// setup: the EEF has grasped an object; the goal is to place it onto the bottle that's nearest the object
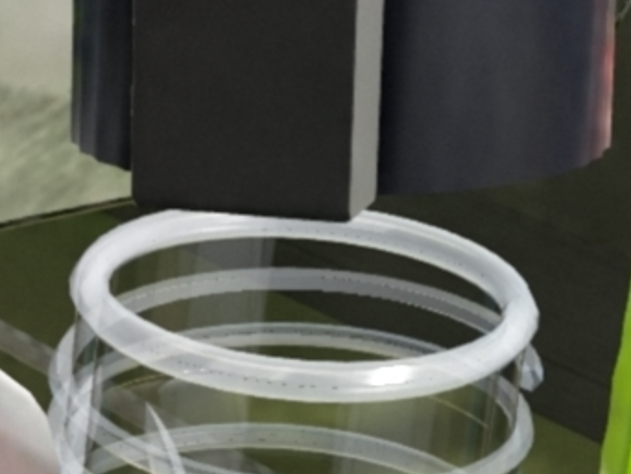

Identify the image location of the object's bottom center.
(344, 134)

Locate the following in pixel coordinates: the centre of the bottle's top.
(310, 278)

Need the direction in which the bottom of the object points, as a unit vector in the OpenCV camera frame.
[-0.05, 0.99, 0.13]

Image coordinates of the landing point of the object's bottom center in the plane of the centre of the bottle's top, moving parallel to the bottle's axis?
(333, 227)

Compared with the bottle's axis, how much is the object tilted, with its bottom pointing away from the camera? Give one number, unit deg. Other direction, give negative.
-6

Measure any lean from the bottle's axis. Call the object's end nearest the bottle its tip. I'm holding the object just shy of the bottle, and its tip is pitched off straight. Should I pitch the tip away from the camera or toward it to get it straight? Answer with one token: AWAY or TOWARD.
AWAY

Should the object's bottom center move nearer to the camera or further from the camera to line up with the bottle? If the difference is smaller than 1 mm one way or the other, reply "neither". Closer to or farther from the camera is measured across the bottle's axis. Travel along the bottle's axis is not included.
nearer

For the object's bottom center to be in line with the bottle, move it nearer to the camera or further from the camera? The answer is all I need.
nearer

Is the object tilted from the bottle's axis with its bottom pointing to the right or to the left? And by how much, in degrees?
right, 5 degrees

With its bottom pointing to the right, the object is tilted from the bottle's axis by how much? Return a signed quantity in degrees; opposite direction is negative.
5
